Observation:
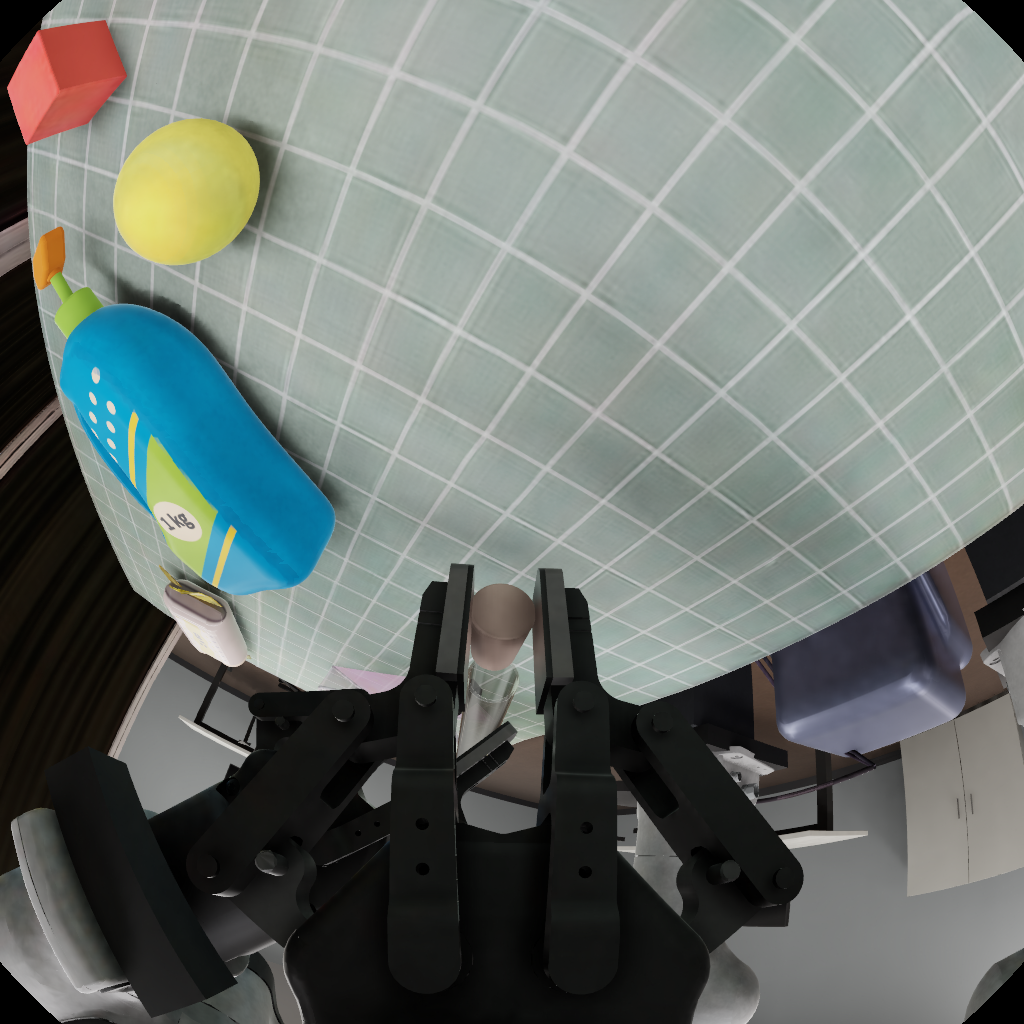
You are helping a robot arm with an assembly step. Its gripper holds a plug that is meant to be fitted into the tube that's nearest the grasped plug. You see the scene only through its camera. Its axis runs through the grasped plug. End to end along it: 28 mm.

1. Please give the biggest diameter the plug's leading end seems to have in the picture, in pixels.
46 px
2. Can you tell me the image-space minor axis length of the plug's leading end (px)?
40 px
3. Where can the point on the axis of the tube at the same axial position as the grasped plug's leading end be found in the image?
[496, 663]
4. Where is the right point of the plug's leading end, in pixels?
[515, 656]
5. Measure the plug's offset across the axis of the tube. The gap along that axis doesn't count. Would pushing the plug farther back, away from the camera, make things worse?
Yes
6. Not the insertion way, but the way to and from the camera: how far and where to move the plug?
4.4 mm closer to the camera
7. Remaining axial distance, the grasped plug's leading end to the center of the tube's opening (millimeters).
13.2 mm
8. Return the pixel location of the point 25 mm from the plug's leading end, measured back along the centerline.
[502, 614]
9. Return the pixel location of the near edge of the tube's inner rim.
[487, 698]
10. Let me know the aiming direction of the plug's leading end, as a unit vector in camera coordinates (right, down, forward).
[-0.14, 0.68, 0.72]
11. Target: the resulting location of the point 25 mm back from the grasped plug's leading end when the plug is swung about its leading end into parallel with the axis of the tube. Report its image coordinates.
[501, 617]
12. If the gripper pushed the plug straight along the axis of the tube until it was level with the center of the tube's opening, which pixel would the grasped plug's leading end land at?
[489, 665]
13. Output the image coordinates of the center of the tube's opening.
[493, 677]
